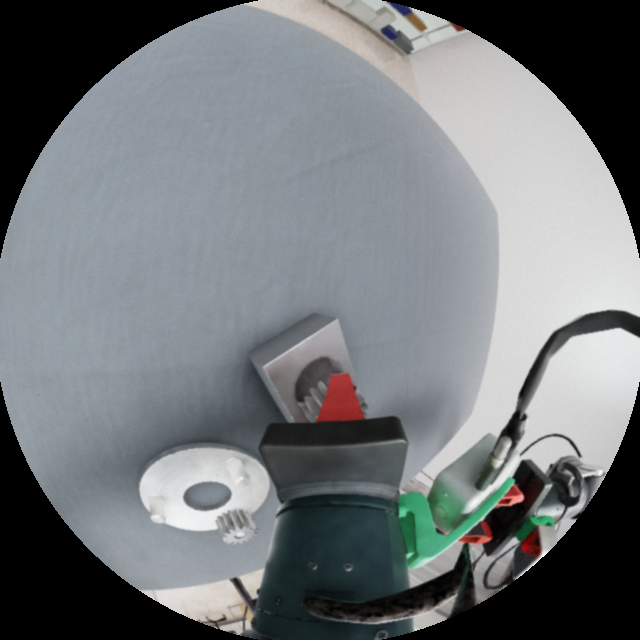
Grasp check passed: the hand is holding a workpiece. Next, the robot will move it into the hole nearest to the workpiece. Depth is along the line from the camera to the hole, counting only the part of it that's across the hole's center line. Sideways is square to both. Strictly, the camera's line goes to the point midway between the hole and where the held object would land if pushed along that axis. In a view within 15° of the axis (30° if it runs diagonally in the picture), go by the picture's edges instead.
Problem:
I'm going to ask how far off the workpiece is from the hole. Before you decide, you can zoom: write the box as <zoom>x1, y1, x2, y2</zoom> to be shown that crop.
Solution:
<zoom>250, 300, 380, 430</zoom>
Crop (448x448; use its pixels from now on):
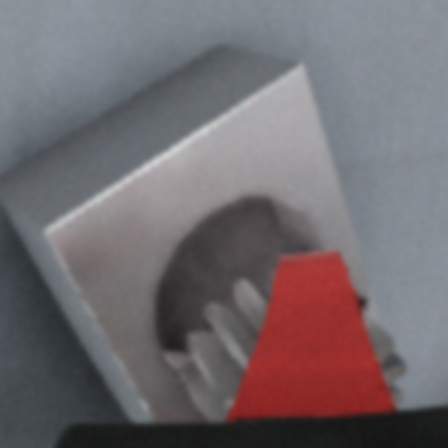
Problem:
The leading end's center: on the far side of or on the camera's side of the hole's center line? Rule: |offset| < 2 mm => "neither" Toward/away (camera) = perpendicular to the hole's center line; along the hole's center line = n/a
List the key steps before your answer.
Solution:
Leading end at [269, 349], hole at [243, 291]
Gap along the axis ≈ 9.8 mm
Pushed straight in, it lands at [244, 331]
Its miss has a component of 23.6 px away from the camera
Scale that way ≈ 3.01 px/mm
Offset = 23.6 / 3.01 = 7.8 mm
Answer: Far side
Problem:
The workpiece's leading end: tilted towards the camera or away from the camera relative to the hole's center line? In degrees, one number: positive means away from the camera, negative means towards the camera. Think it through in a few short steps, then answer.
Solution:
Leading end at [269, 349]
10 mm back along its center line: [287, 372]
If it were straight, that would be at [297, 368]
The difference has a component of 4.6 px towards the camera
At about 2.9 px/mm, that's 4.6 / 2.9 = 1.6 mm
Its back end leans asin(1.6 / 10) = 9° that way, so its leading end points away from the camera
Answer: +9
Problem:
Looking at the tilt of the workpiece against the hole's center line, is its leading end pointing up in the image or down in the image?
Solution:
Up
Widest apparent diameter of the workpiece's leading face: 185 px
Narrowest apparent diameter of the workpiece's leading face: 138 px
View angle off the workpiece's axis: 41°
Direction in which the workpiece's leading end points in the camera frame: [-0.36, -0.22, 0.91]
